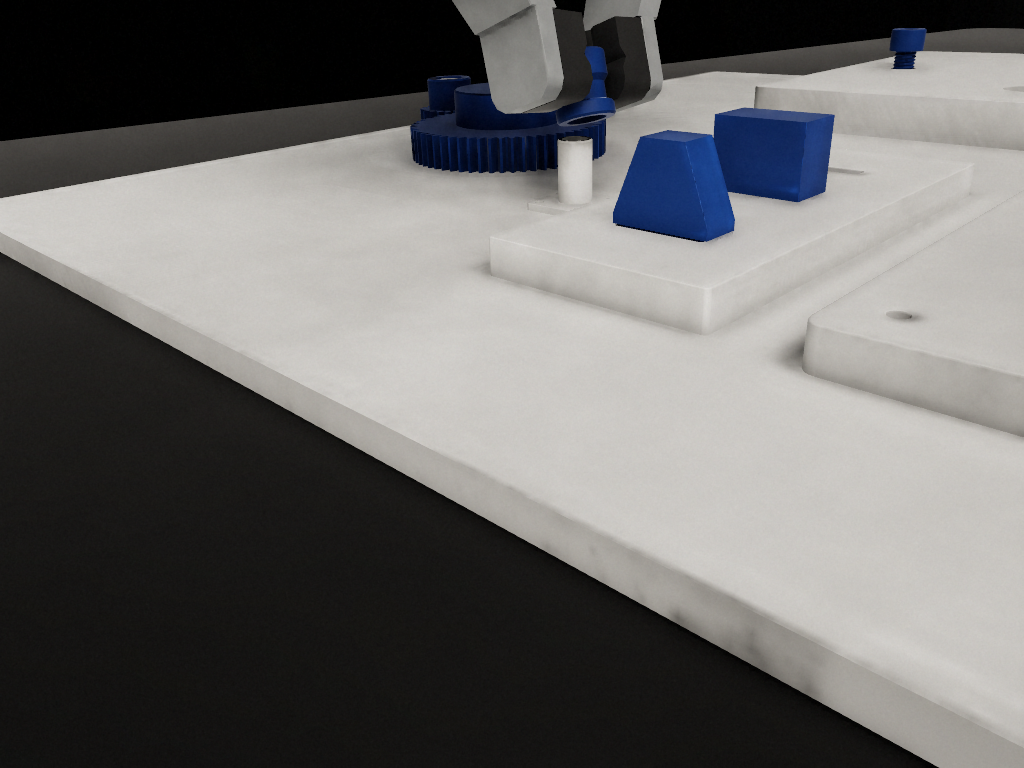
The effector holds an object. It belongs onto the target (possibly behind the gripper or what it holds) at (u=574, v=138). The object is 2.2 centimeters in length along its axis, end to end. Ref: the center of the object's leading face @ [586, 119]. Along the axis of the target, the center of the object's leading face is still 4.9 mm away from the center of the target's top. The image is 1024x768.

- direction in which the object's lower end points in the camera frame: [0.18, 0.97, 0.14]
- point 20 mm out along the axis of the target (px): [574, 48]
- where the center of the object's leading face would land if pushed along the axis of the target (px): [586, 141]
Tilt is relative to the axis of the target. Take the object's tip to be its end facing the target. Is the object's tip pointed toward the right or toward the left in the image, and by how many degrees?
Toward the right, 9°
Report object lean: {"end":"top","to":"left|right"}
{"end":"top","to":"left"}
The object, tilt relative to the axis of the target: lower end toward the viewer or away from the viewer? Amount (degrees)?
17° toward
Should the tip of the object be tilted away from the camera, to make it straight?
Yes
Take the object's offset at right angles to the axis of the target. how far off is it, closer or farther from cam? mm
closer, 4.4 mm
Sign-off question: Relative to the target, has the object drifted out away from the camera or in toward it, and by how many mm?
In toward the camera, 4.4 mm
